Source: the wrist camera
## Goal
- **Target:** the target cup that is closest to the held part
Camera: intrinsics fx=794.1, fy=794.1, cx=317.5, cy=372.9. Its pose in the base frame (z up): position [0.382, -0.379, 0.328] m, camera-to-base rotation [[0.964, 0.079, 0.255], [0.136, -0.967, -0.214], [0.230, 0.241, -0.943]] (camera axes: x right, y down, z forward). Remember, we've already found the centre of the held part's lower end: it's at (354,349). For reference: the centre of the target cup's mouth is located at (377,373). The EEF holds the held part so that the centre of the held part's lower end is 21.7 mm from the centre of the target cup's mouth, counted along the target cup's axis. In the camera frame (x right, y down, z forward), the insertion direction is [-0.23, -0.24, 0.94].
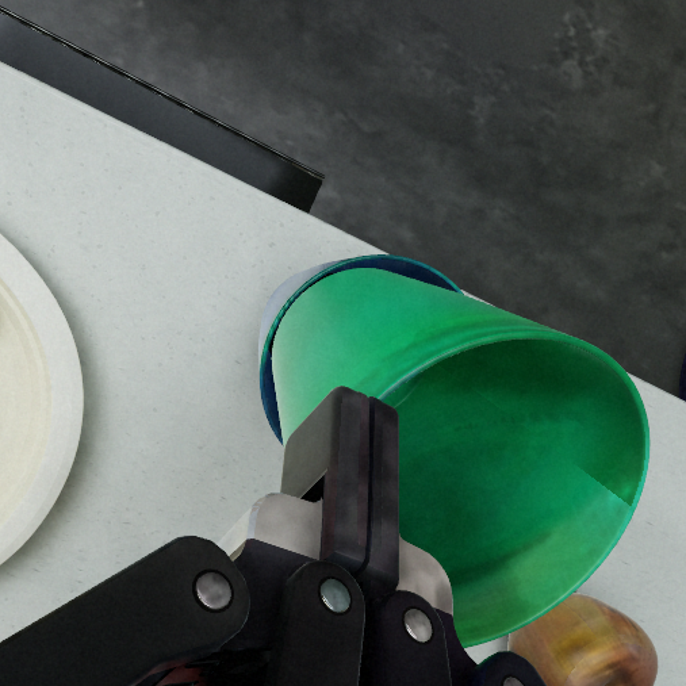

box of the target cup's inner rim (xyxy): [264, 259, 482, 480]
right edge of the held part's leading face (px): (433,343)
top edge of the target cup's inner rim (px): (379,258)
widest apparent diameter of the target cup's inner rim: 229 px
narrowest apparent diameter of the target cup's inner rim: 210 px
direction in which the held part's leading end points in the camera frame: [-0.30, -0.42, 0.86]
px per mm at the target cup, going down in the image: 2.9
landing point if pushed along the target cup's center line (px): (336,335)
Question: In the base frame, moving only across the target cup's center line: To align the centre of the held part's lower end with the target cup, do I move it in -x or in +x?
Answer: +x
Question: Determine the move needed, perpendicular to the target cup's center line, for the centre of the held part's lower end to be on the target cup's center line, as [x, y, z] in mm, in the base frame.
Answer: [15.9, -11.6, 0.0]
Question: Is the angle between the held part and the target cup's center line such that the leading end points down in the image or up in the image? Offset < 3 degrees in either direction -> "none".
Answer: up
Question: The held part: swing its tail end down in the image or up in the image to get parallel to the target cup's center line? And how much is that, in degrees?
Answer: 11.3 degrees up
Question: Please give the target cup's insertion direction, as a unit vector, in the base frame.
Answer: [0.00, 0.00, -1.00]
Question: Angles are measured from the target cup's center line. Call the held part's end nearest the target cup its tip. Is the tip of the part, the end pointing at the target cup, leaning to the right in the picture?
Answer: No
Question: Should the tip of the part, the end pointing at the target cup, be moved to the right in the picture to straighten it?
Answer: Yes
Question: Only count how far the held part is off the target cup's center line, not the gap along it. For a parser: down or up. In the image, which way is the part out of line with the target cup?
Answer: up
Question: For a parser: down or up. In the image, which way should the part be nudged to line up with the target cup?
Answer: down
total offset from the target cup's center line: 20 mm
